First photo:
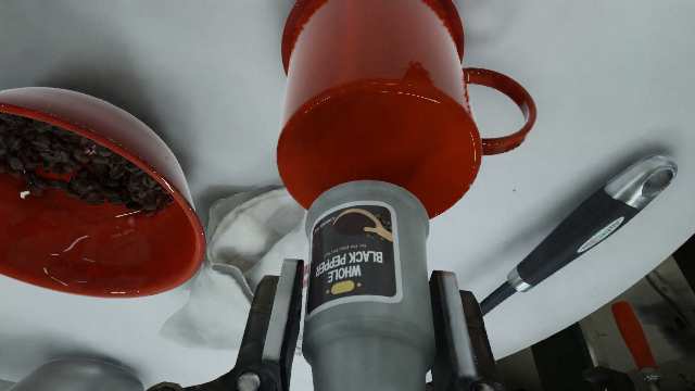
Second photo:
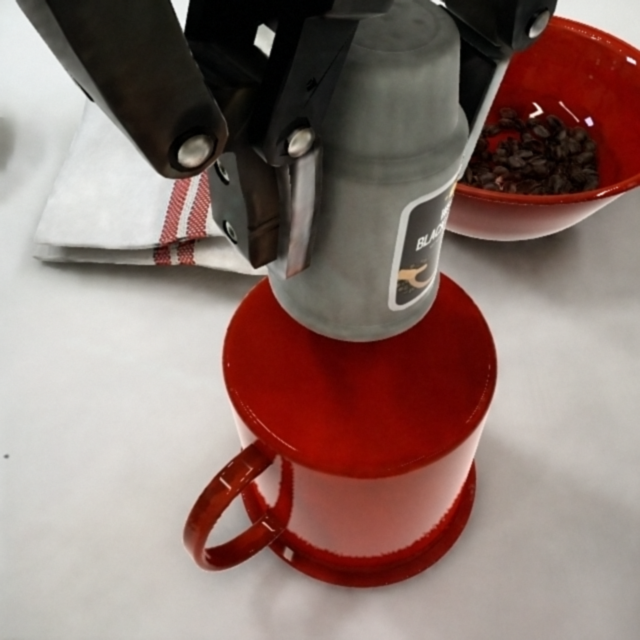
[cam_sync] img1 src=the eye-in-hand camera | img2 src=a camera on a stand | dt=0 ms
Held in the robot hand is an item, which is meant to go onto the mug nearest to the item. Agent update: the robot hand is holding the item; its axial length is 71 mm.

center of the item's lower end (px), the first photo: [366, 224]
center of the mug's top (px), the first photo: [377, 171]
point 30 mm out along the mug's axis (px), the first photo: [379, 233]
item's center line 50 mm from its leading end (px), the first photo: [368, 353]
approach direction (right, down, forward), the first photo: [0.03, -0.74, 0.67]
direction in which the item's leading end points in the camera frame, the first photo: [0.02, -0.69, 0.72]
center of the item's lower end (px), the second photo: [352, 273]
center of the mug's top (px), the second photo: [360, 342]
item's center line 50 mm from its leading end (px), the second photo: [370, 118]
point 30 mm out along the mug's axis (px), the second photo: [365, 271]
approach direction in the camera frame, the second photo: [0.01, 0.61, 0.79]
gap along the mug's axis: 20.0 mm
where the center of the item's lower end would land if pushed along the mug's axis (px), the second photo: [350, 319]
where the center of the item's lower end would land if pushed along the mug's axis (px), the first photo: [366, 185]
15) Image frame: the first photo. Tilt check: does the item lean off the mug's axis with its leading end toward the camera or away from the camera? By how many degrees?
away, 4 degrees
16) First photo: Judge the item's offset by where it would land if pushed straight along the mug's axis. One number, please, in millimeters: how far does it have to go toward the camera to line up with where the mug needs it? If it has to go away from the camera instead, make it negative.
+7.8 mm
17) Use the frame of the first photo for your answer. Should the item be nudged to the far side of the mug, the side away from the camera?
No
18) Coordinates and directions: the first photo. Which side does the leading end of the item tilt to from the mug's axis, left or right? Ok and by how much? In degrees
left, 1 degree
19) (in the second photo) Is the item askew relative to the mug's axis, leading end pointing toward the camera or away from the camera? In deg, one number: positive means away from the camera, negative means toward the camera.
3
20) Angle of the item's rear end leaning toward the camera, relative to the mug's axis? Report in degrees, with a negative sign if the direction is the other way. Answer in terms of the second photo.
3
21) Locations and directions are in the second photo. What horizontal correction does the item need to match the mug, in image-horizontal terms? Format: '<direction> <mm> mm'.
right 3.2 mm
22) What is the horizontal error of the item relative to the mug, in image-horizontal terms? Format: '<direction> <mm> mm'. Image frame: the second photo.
left 3.2 mm
